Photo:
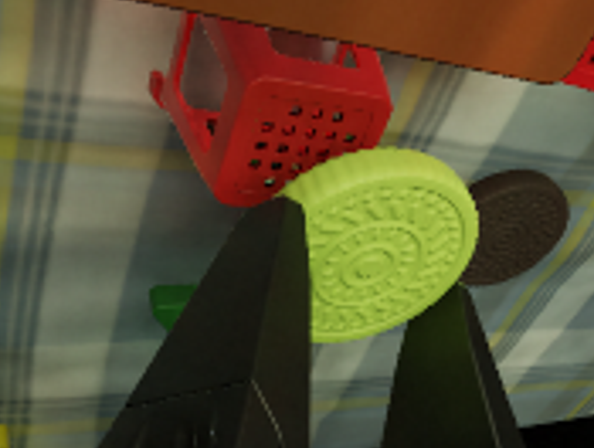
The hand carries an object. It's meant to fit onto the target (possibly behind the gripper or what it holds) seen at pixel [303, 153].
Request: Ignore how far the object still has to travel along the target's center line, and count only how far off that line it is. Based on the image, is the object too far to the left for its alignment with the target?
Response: No
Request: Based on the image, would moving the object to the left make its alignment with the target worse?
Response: No
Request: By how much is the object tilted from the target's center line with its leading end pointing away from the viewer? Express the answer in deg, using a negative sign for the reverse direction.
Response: -1
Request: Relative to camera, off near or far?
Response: Far
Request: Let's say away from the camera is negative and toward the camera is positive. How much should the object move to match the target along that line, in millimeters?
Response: +14 mm
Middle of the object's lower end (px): [356, 239]
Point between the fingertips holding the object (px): [358, 248]
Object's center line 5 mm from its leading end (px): [365, 258]
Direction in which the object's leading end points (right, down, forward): [-0.35, -0.73, 0.59]
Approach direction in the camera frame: [-0.34, -0.72, 0.60]
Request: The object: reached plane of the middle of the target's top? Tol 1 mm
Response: No
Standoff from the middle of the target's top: 12 mm
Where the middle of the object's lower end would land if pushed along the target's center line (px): [338, 198]
